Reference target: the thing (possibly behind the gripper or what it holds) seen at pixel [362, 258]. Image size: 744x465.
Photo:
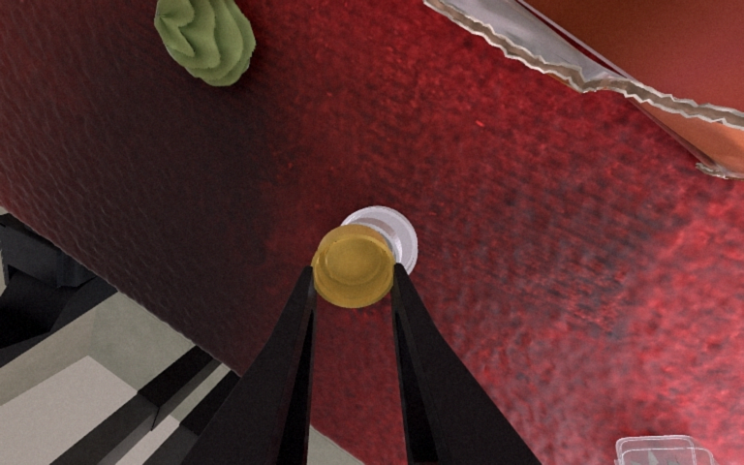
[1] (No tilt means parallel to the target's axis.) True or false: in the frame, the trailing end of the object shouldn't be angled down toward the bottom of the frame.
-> True
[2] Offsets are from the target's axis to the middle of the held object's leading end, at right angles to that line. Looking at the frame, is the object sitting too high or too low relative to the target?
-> Too high
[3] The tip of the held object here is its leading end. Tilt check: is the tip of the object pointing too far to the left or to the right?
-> left
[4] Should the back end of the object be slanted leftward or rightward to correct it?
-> It should be slanted leftward.
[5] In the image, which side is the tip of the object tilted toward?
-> Left
